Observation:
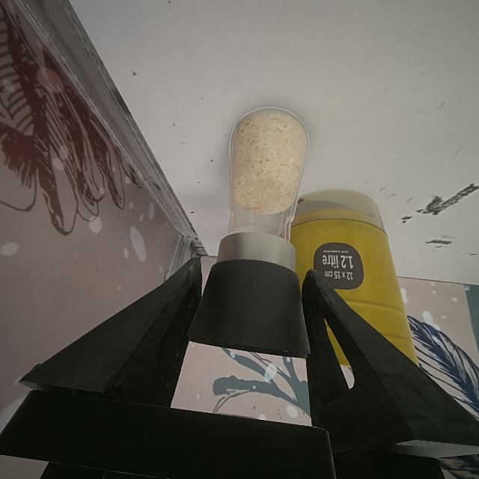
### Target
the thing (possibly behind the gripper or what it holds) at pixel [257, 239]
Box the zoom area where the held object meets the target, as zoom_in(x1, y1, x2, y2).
zoom_in(170, 190, 360, 380)
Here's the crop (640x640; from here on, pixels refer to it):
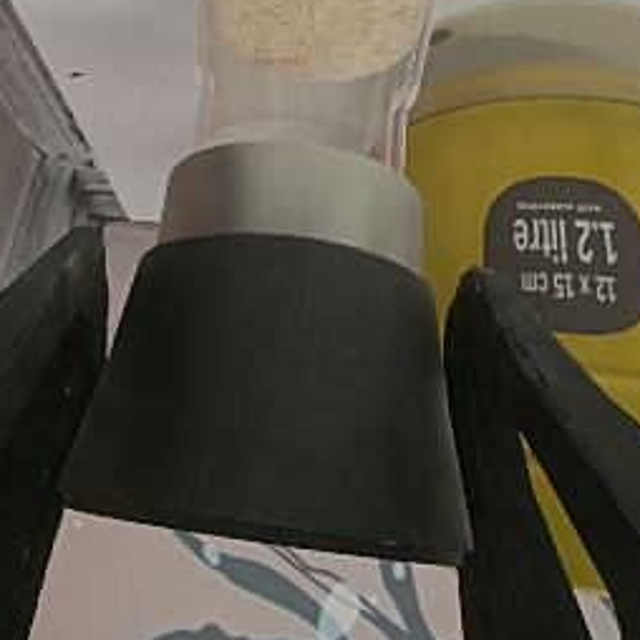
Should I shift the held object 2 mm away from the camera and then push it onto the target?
Not yet. That move goes the wrong way. Move the held object 2 mm towards the camera. Then push it straight on.
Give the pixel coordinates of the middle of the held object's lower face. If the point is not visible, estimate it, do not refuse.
(292,199)
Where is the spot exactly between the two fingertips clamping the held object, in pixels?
(281,264)
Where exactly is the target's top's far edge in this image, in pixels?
(289,208)
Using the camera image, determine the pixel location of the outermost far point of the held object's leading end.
(287,241)
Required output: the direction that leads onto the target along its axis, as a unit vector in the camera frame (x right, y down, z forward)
[0.14, -0.89, 0.43]
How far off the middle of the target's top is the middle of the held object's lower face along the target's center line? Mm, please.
6 mm
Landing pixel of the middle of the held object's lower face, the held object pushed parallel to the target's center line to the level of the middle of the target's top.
(295,171)
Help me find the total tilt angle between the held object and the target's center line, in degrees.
1°
